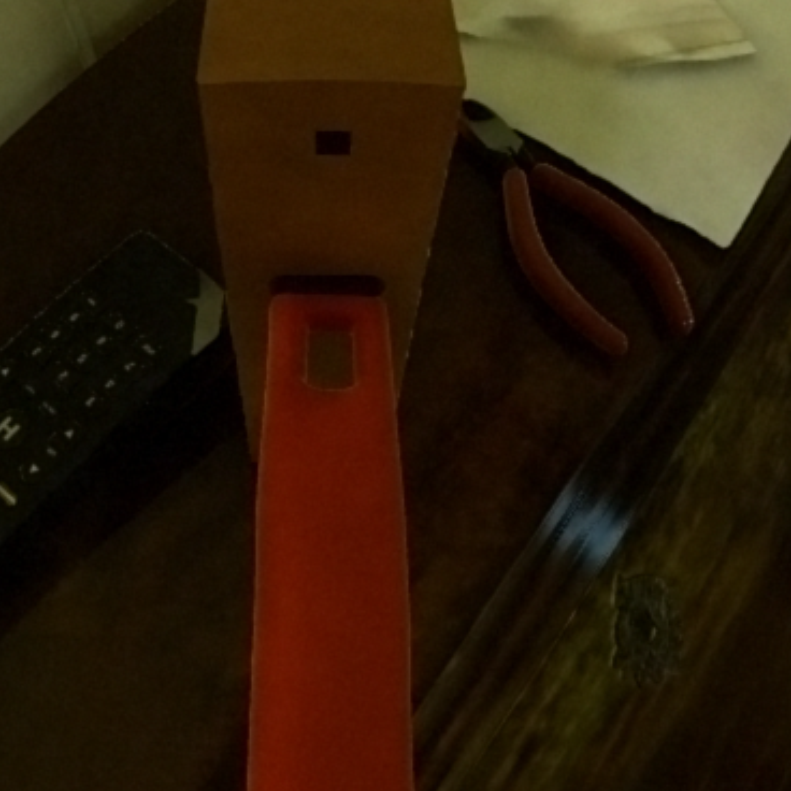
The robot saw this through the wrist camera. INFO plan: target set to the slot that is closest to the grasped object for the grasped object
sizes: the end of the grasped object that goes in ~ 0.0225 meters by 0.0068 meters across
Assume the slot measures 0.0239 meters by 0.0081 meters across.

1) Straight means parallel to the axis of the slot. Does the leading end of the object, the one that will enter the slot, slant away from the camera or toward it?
away
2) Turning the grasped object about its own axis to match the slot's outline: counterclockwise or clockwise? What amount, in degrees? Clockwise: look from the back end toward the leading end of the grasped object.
Counterclockwise, 2 deg
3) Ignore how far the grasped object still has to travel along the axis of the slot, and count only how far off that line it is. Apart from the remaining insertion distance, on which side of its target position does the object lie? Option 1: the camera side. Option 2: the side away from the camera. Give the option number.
1
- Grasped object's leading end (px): [328, 302]
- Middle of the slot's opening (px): [326, 286]
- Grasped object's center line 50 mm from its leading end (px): [332, 469]
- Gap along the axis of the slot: 7.7 mm
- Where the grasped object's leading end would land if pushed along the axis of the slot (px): [327, 273]
